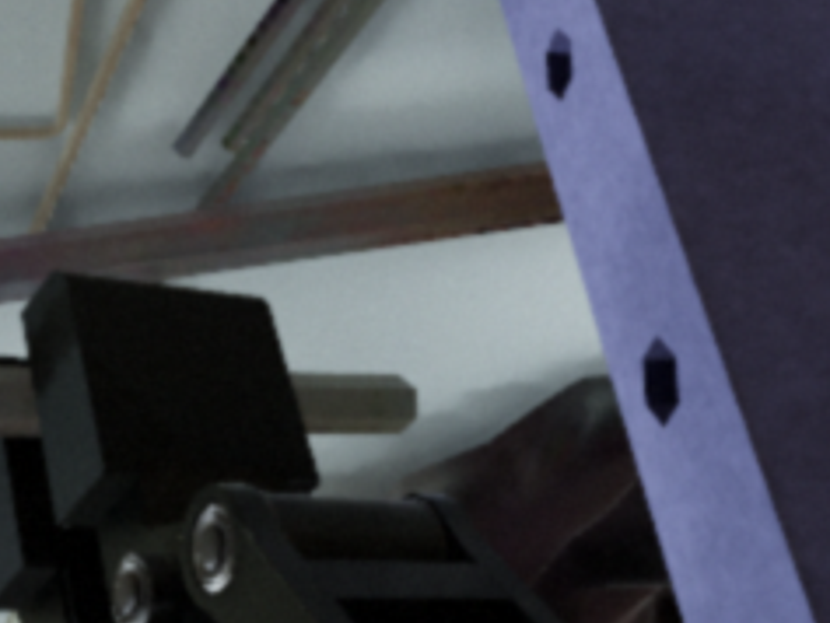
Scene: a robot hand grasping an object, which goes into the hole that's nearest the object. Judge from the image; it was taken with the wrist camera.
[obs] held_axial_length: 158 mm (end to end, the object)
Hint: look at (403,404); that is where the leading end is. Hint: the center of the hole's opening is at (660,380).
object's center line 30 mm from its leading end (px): (114,402)
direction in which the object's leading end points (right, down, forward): [0.80, 0.13, 0.58]
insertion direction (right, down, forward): [0.98, 0.04, 0.20]
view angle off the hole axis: 65°
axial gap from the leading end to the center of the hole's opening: 25 mm
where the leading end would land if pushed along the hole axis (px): (662,402)
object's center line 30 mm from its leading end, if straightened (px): (67,405)
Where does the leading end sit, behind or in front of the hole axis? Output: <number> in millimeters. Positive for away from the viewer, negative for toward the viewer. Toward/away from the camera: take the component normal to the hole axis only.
0
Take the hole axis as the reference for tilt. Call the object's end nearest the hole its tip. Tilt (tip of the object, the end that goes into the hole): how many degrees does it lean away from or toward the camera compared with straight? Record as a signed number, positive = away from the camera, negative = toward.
24°
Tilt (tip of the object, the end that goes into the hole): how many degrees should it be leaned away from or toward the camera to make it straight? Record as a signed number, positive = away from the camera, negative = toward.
-24°
